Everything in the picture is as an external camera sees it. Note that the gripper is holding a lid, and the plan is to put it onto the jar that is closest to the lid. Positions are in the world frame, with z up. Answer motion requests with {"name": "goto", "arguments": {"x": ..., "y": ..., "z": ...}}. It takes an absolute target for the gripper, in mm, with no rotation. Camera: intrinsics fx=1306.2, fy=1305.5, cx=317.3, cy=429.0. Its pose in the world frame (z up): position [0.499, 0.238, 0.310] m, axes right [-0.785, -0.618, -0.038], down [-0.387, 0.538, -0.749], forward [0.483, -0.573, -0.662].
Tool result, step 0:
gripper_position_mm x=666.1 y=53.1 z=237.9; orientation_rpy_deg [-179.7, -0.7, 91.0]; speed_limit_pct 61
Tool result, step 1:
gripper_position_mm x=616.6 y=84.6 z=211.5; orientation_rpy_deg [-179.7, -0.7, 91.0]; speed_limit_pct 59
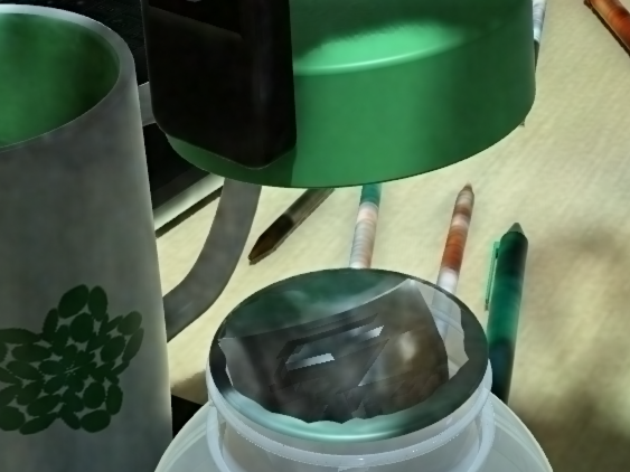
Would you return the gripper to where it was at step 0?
{"name": "goto", "arguments": {"x": 666.1, "y": 53.1, "z": 237.9}}

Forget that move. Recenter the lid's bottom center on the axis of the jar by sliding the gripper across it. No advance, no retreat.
{"name": "goto", "arguments": {"x": 607.5, "y": 98.0, "z": 211.5}}
